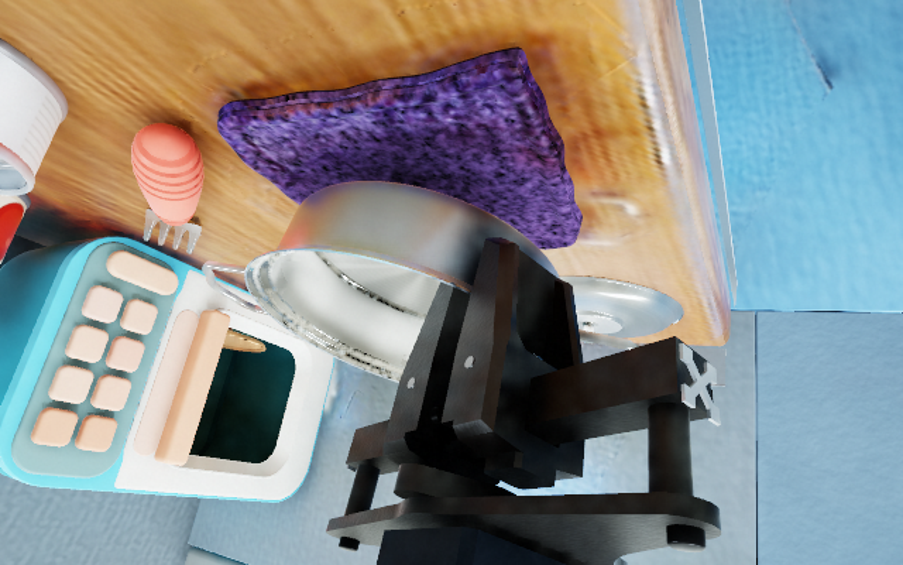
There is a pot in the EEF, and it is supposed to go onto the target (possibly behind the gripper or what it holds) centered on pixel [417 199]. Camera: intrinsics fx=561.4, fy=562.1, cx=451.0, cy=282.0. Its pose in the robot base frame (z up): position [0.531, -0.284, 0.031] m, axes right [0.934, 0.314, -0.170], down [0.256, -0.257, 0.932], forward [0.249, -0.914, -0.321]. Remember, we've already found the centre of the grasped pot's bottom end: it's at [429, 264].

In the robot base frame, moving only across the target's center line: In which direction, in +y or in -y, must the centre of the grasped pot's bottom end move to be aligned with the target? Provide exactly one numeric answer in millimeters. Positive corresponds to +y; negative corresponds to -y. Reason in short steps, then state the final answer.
Move right ≈ -8.9 mm, along [0.98, 0.19, 0.00]
Move away from the camera ≈ 10.4 mm, along [0.19, -0.98, 0.00]
y: -8.9 × 0.19 + 10.4 × -0.98 = -11.9 mm
Answer: -11.9
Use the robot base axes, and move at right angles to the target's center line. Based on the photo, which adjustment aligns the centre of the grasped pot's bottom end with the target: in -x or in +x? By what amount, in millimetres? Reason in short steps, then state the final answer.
Move right ≈ -8.9 mm, along [0.98, 0.19, 0.00]
Move away from the camera ≈ 10.4 mm, along [0.19, -0.98, 0.00]
x: -8.9 × 0.98 + 10.4 × 0.19 = -6.7 mm
Answer: 6.7 mm -x
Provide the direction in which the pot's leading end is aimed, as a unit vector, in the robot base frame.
[0.16, -0.08, -0.98]
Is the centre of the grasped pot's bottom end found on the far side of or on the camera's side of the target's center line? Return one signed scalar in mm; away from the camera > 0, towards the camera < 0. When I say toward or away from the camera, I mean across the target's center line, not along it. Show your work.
Leading end at [429, 264], target at [417, 199]
Gap along the axis ≈ 28.0 mm
Pushed straight on, it lands at [444, 191]
Its miss has a component of 13.1 px towards the camera
Scale that way ≈ 1.26 px/mm
Offset = 13.1 / 1.26 = 10.4 mm
Answer: -10.4
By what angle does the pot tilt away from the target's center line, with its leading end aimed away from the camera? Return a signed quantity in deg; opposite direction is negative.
6
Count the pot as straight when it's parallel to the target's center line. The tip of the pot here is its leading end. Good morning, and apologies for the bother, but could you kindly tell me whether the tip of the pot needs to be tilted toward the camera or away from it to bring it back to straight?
Toward
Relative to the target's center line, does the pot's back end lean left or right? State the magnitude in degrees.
8° left
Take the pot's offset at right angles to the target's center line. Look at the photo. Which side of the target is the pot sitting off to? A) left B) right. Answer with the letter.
B
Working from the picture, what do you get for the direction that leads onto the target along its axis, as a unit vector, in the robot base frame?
[0.00, 0.00, -1.00]
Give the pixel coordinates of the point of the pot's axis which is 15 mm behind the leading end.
[415, 302]
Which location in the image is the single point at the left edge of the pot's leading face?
[303, 220]
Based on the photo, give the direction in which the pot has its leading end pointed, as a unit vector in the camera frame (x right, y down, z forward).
[0.29, -0.86, 0.43]
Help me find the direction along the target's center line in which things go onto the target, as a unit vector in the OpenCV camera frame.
[0.17, -0.93, 0.32]
